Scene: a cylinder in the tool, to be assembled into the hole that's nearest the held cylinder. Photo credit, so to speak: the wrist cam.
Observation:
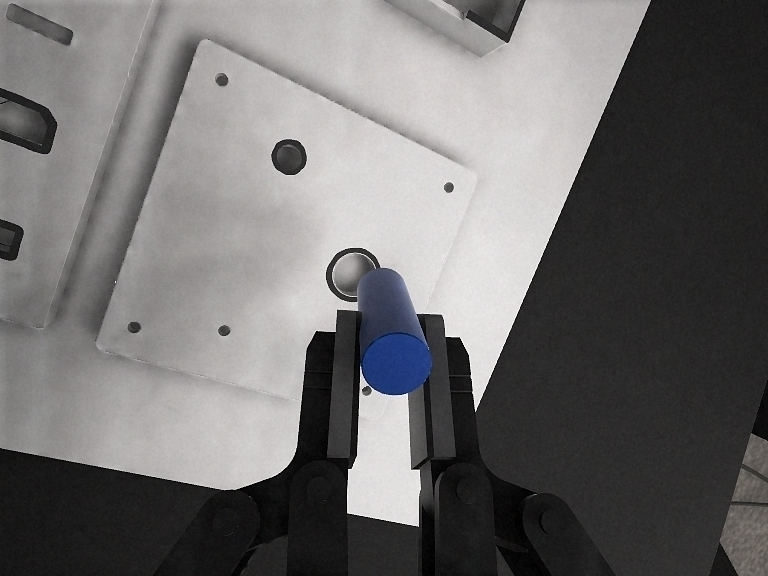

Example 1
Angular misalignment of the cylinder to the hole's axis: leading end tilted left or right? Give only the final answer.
right
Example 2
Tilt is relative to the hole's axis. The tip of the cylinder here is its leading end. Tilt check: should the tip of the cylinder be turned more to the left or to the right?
left
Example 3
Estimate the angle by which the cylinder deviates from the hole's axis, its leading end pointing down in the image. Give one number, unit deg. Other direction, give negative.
-8
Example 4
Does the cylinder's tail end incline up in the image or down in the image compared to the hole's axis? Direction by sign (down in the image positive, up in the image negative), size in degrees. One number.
8
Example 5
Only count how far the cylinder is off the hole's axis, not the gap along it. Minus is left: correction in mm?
-2 mm
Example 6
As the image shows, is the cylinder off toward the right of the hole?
Yes
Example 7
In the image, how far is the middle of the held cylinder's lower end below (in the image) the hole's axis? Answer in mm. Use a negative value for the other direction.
0
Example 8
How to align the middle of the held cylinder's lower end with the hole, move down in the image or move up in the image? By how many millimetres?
0 mm
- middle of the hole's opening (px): (354, 275)
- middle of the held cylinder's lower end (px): (381, 290)
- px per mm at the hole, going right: 2.5
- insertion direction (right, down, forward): [-0.27, -0.19, 0.94]
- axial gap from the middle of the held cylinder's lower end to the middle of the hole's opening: 33 mm
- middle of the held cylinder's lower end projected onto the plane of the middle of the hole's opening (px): (359, 274)
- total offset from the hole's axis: 2 mm
